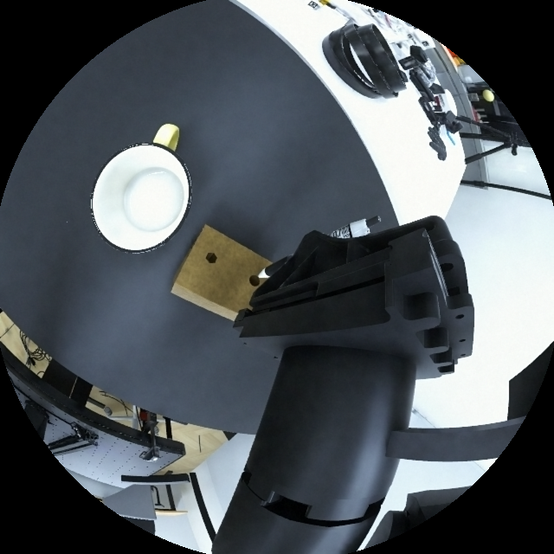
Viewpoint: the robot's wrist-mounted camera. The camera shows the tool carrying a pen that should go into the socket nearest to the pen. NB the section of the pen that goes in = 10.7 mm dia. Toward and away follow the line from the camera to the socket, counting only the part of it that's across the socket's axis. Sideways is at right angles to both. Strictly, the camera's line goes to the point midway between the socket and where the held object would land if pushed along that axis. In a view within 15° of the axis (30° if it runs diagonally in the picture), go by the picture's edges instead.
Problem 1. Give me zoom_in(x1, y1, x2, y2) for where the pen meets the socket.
zoom_in(200, 220, 300, 320)
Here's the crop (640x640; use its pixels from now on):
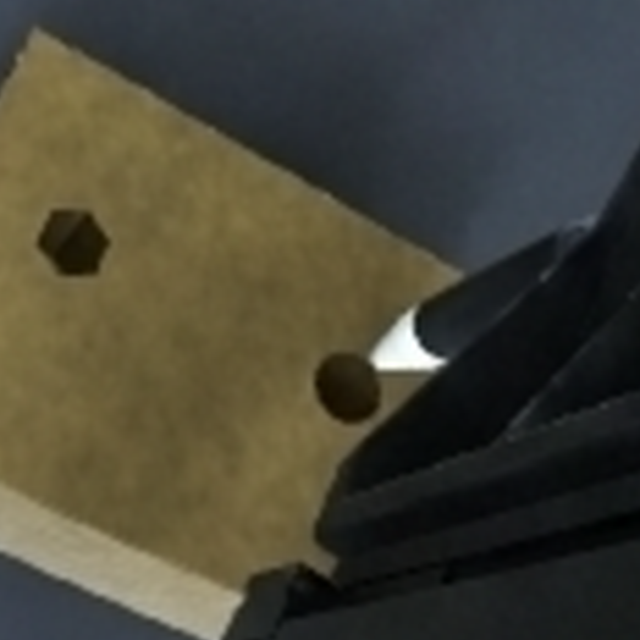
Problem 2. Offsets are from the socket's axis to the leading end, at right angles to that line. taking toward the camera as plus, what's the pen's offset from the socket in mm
-3.8 mm
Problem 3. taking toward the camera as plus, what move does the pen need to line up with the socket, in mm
+3.8 mm
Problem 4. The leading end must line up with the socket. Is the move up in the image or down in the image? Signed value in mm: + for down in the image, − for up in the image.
1.7
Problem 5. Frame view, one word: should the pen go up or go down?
down
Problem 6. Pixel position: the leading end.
[380, 358]
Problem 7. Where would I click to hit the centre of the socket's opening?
[348, 387]
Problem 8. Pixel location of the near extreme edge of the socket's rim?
[320, 403]
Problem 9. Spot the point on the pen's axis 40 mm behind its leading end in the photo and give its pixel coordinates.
[522, 289]
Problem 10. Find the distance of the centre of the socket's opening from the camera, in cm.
21.7 cm
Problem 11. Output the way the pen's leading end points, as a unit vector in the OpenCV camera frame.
[-0.58, 0.25, 0.77]
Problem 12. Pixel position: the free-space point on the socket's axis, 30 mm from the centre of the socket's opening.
[441, 338]
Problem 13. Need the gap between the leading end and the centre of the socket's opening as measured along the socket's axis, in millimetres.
7.4 mm
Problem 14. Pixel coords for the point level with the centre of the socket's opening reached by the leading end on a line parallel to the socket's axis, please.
[359, 370]
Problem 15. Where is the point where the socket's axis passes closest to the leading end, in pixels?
[369, 376]
